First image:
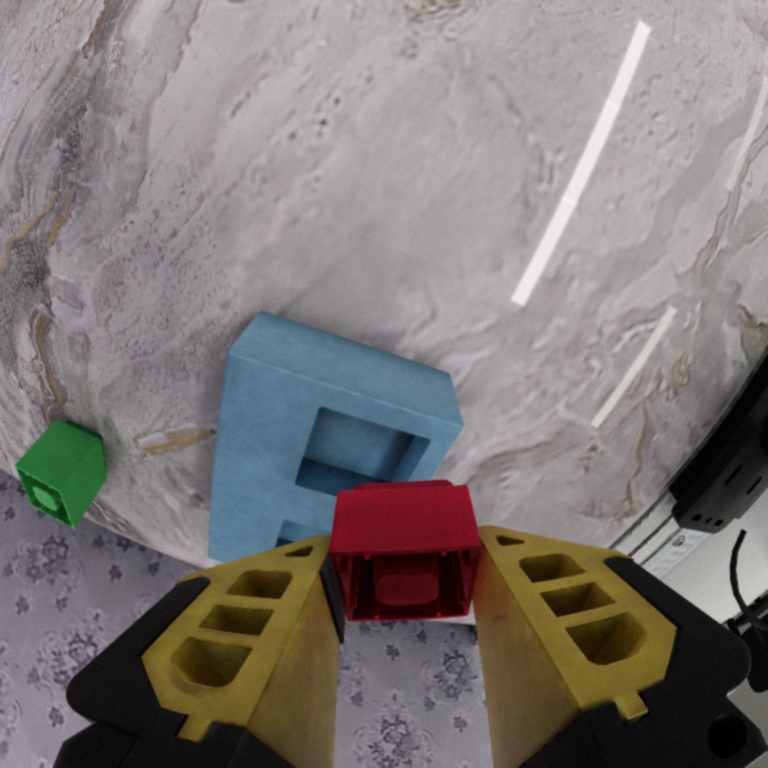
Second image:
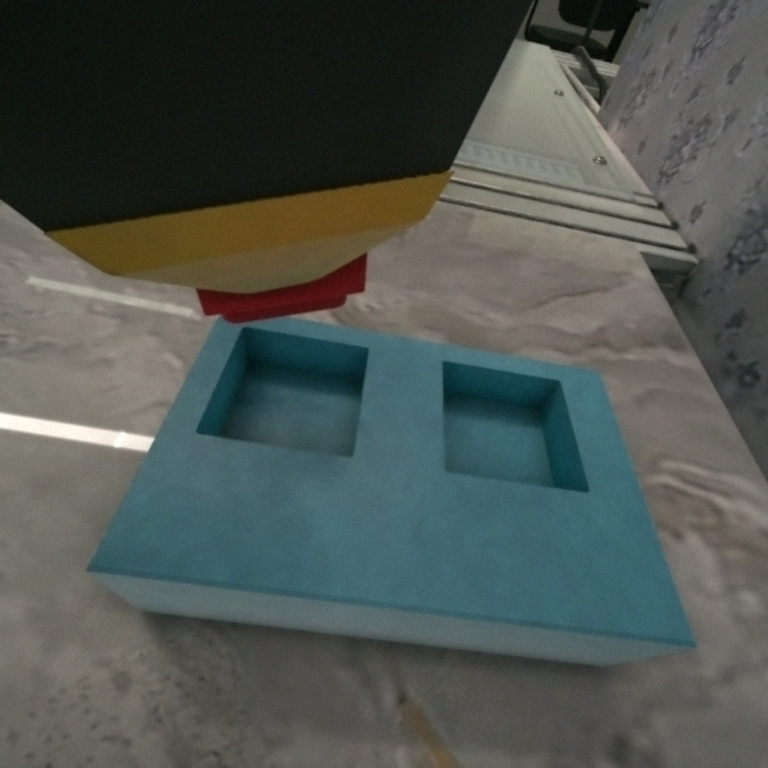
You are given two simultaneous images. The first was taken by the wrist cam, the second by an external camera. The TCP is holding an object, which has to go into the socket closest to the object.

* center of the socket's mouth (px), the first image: (358, 464)
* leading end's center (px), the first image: (403, 516)
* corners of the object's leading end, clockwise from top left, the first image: (350, 482), (454, 477), (449, 543), (360, 547)
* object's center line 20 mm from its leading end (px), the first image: (406, 575)
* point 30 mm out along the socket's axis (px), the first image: (352, 540)
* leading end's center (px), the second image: (277, 278)
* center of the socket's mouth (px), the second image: (292, 385)
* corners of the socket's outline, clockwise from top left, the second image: (242, 326), (369, 347), (353, 457), (194, 433)
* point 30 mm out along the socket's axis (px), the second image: (291, 288)
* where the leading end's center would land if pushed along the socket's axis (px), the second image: (281, 346)
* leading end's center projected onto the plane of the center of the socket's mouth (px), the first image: (401, 462)
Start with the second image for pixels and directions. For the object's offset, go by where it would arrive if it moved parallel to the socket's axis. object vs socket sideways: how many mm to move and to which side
2.6 mm, right
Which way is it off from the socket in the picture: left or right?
Left
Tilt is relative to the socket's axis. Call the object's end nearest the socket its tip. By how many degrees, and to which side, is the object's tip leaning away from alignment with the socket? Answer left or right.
4 degrees, right
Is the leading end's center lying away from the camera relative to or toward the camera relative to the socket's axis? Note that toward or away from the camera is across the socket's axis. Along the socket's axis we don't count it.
away
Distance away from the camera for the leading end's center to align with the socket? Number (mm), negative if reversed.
-13.6
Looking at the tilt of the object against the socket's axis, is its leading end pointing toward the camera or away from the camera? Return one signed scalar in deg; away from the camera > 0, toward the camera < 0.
1
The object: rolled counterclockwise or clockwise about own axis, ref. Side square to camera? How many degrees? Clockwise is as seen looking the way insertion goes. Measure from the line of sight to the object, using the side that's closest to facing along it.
counterclockwise, 6°
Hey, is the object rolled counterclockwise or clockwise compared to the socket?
counterclockwise
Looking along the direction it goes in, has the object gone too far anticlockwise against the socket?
Yes
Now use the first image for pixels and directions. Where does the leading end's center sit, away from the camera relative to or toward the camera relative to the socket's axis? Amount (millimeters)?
toward, 1.5 mm
